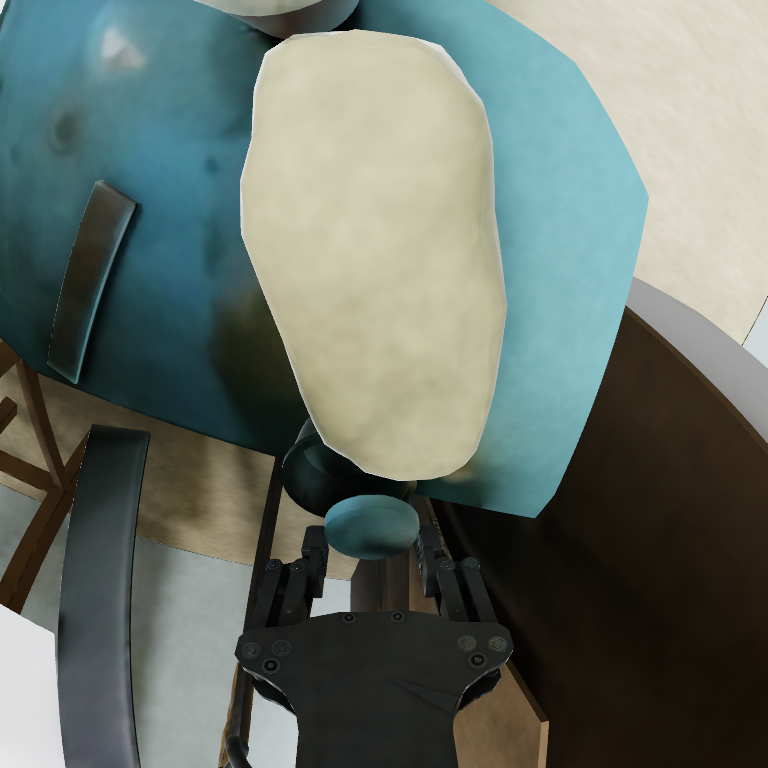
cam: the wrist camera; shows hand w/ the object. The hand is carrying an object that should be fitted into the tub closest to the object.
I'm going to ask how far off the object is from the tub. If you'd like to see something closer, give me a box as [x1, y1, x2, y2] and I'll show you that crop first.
[240, 340, 580, 680]
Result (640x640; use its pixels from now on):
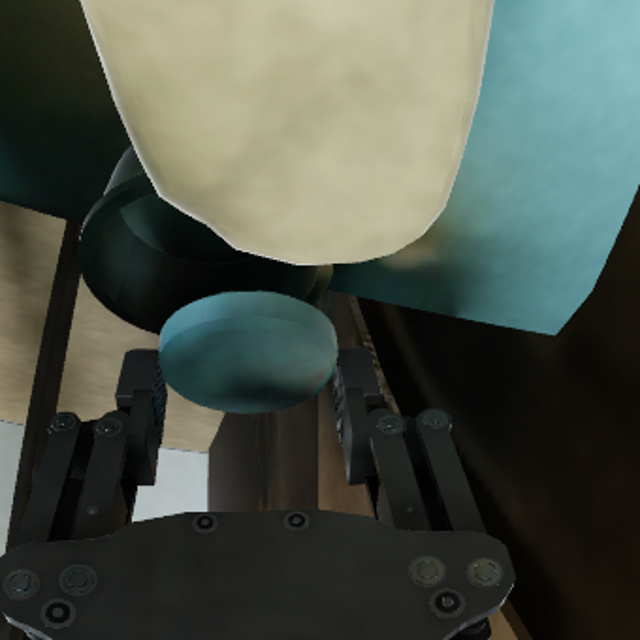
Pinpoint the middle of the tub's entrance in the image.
(204, 269)
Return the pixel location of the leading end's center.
(248, 338)
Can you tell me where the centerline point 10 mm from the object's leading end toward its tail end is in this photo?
(248, 371)
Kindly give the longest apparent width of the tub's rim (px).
227 px
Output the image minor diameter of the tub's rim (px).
147 px
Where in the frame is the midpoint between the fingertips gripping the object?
(248, 370)
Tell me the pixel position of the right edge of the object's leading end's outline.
(333, 337)
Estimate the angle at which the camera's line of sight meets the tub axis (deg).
49 degrees
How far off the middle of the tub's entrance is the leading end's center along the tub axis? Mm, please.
26.7 mm
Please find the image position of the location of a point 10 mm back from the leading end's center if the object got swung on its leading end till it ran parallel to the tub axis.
(248, 371)
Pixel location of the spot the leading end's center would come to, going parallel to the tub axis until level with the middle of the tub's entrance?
(246, 259)
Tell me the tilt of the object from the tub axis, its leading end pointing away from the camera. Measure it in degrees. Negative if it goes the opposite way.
-1
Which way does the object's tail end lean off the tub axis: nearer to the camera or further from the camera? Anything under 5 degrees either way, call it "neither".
neither
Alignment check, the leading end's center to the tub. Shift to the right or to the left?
Left
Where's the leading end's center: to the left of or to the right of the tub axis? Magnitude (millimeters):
Right, 11.6 mm
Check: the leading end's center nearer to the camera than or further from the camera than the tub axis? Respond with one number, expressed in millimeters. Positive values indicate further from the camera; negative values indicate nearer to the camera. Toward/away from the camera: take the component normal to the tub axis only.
-4.5
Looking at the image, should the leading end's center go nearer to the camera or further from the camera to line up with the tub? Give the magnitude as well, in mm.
Further, 4.5 mm
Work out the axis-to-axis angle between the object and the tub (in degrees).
1 degree
